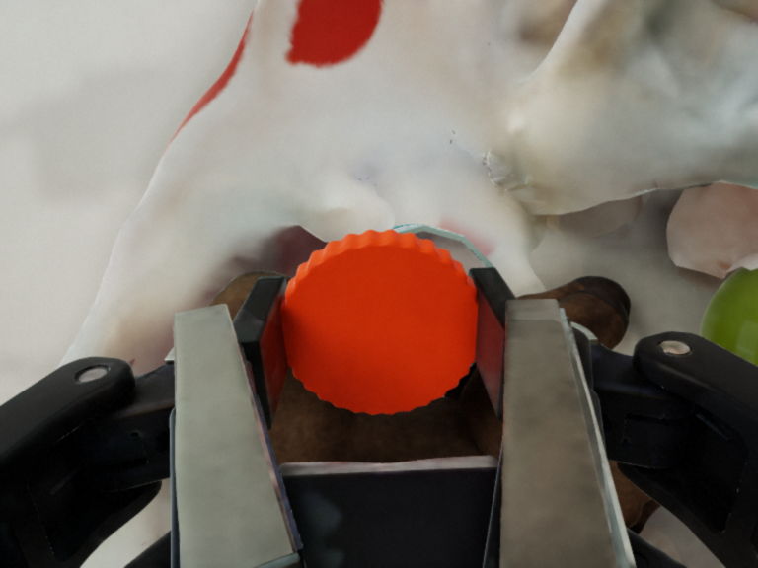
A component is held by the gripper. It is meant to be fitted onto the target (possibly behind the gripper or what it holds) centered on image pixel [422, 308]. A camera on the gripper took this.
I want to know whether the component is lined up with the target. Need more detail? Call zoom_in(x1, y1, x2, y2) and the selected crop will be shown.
zoom_in(210, 40, 620, 450)
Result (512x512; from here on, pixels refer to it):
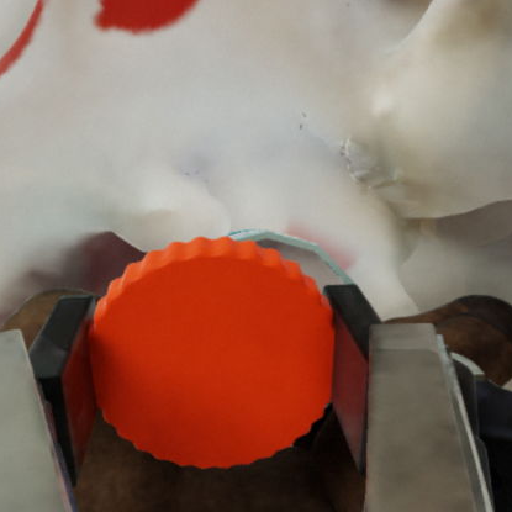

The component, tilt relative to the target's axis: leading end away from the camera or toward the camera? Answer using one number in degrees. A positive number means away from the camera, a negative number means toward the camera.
-15

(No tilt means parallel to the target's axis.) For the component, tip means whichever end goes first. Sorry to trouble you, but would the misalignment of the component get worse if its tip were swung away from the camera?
No
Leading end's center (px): (213, 350)
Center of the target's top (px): (264, 335)
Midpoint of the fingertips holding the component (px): (212, 326)
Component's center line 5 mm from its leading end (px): (213, 363)
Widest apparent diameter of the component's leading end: 247 px
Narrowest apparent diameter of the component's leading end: 212 px
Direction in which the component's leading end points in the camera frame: [-0.02, -0.45, 0.89]
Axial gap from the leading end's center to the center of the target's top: 9 mm
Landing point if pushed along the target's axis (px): (212, 339)
